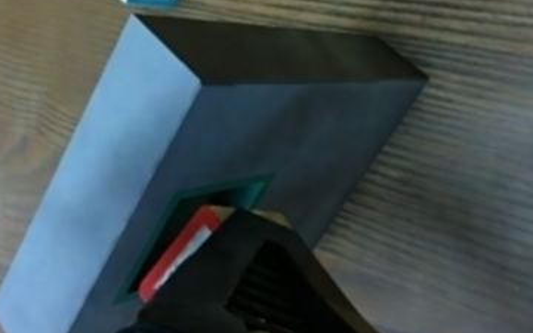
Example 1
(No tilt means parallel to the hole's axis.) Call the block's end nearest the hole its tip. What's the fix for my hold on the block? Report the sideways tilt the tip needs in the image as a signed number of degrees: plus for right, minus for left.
-6°
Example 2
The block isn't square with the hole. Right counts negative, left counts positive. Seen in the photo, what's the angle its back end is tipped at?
6°
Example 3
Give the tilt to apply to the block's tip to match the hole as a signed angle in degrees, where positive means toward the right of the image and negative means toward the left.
-6°
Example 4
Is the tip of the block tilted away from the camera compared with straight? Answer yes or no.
yes
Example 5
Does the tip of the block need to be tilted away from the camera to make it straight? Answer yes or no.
no
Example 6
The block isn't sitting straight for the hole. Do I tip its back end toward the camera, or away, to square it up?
Away
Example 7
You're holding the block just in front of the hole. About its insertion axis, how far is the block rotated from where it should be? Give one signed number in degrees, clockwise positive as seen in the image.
+10°
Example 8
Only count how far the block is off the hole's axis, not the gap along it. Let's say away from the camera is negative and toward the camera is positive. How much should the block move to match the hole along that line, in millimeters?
-16.4 mm
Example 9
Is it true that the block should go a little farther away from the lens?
Yes
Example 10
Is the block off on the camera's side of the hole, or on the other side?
the camera's side
